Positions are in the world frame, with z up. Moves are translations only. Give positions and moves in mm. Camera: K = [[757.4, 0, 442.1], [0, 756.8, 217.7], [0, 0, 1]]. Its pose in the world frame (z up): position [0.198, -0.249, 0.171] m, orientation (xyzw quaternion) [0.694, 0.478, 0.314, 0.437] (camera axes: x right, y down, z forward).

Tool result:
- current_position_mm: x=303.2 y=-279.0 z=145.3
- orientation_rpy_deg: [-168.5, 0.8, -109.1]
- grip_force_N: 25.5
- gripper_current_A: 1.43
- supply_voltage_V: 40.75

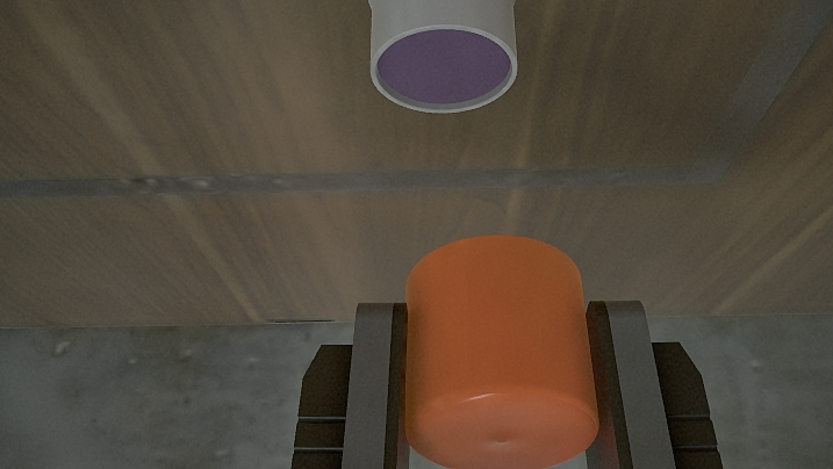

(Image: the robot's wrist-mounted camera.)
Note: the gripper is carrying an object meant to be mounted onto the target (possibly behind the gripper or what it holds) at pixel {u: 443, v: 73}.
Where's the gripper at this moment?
x=303.2 y=-279.0 z=145.3
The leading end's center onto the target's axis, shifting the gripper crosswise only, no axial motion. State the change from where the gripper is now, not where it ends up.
x=-8.2 y=-4.4 z=0.0
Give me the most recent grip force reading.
25.5 N
